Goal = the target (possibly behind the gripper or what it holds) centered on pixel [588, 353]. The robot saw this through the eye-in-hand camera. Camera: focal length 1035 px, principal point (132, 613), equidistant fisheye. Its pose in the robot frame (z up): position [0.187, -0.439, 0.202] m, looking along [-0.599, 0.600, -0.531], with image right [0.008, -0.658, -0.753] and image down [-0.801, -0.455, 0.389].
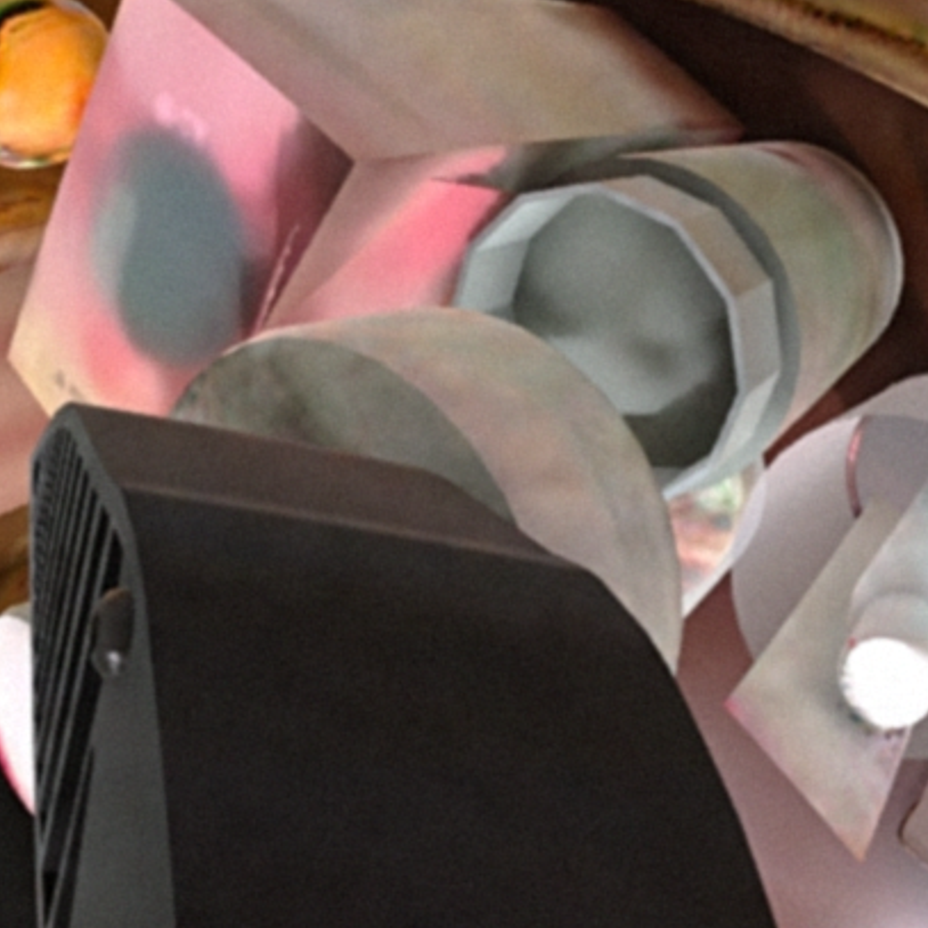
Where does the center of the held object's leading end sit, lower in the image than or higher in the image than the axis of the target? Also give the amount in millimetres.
16 mm lower
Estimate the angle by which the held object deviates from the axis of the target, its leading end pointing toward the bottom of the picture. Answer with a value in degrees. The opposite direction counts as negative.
7.9
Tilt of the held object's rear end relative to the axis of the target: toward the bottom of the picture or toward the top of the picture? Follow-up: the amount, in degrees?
7.9° up
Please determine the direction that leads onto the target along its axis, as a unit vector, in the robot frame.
[0.00, 0.00, -1.00]
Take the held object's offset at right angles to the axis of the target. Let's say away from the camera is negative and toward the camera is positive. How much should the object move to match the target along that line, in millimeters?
-2 mm
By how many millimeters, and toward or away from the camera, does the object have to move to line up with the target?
2 mm away from the camera.
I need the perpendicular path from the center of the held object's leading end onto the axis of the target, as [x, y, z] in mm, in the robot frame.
[9.0, 13.7, 0.0]
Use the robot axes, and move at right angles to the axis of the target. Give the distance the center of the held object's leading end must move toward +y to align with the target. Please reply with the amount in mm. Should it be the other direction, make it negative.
14
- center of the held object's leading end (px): (445, 573)
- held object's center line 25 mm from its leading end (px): (291, 632)
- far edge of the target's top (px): (476, 423)
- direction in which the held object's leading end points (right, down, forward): [0.81, -0.26, 0.53]
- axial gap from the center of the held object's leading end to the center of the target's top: 61 mm
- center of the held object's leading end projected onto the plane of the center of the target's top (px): (649, 435)
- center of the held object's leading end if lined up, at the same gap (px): (364, 460)
